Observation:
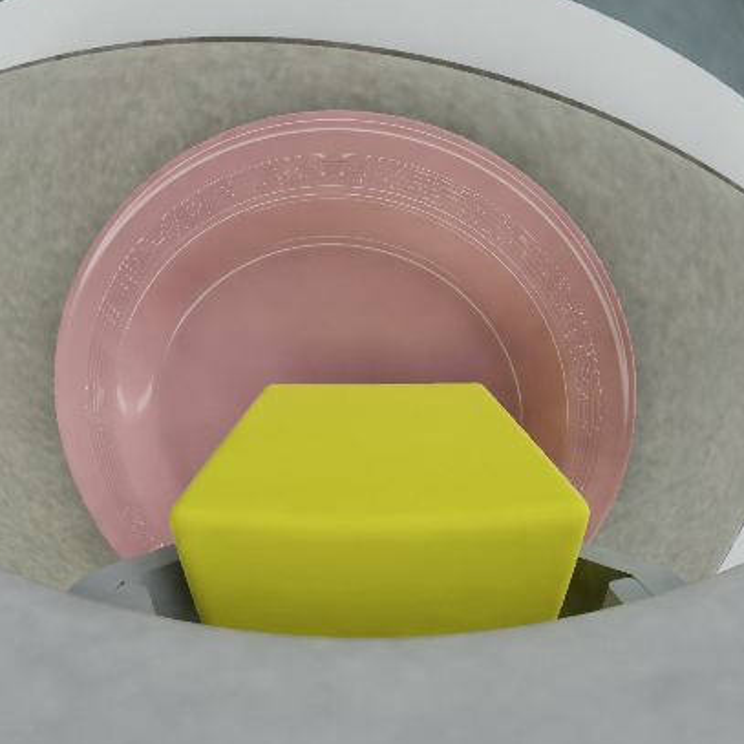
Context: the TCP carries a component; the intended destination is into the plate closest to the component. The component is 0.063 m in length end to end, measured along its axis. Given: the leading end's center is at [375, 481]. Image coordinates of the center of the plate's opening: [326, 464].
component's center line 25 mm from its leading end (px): [376, 533]
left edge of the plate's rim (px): [61, 416]
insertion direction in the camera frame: [-0.01, -0.24, 0.97]
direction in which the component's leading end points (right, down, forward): [-0.03, -0.22, 0.97]
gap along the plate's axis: 3.4 mm
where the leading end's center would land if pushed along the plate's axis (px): [375, 476]
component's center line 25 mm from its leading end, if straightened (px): [375, 534]

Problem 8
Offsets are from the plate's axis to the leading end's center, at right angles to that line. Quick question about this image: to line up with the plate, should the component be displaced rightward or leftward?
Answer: It should be displaced leftward.

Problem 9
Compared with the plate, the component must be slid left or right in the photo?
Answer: Left

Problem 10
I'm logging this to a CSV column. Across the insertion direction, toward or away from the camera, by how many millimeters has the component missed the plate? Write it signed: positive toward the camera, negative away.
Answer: -2.1
